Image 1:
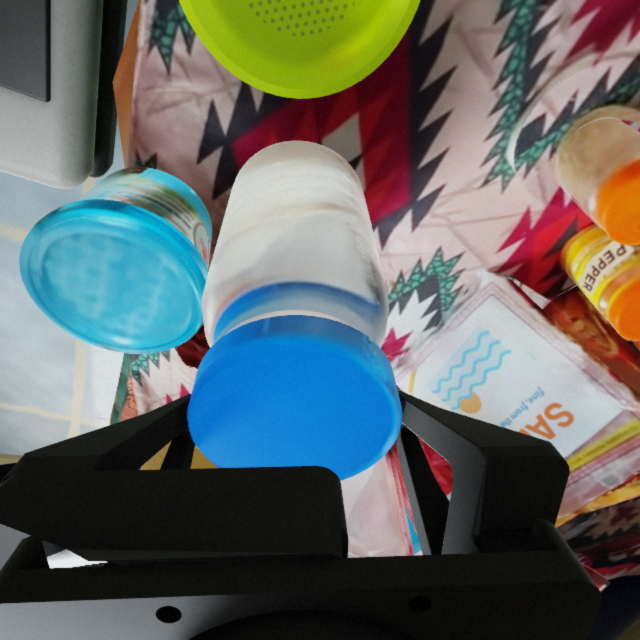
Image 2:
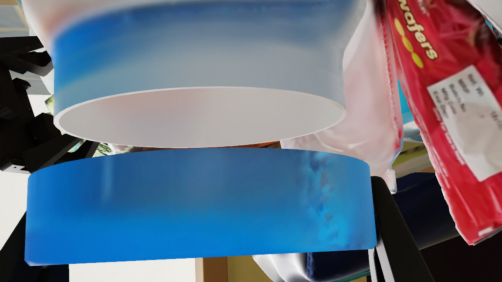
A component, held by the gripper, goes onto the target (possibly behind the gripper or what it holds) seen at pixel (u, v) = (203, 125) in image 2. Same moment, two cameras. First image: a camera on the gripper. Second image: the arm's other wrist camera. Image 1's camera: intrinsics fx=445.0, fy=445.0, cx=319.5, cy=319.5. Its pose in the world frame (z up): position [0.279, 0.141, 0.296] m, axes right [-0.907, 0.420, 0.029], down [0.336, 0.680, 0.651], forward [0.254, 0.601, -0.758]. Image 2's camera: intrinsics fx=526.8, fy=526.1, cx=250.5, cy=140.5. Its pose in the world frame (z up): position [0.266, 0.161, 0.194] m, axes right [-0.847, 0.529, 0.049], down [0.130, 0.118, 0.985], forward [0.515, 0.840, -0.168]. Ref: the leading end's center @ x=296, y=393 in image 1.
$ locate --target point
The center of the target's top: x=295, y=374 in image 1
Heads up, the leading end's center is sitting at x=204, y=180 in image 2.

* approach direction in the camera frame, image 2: [-0.05, -0.98, 0.17]
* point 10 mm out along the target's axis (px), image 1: x=295, y=392
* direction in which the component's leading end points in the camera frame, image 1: [-0.03, -0.62, 0.79]
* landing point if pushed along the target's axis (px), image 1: x=296, y=365
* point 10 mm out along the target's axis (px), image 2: x=205, y=163
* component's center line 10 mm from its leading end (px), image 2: x=205, y=222
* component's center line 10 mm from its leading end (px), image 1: x=296, y=412
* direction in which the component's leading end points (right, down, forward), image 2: [-0.05, -0.98, 0.21]
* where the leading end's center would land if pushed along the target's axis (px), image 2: x=202, y=120
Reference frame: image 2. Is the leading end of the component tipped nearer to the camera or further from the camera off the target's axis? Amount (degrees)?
further, 2°
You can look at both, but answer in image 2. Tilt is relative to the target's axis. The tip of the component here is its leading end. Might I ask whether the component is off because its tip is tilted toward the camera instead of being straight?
No
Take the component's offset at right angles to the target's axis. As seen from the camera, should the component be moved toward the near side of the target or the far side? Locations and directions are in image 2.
far
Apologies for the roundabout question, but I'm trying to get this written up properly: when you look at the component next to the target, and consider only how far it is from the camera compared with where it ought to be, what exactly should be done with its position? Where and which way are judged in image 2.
Move it farther from the camera
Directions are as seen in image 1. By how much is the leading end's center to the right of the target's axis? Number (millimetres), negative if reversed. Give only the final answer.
1
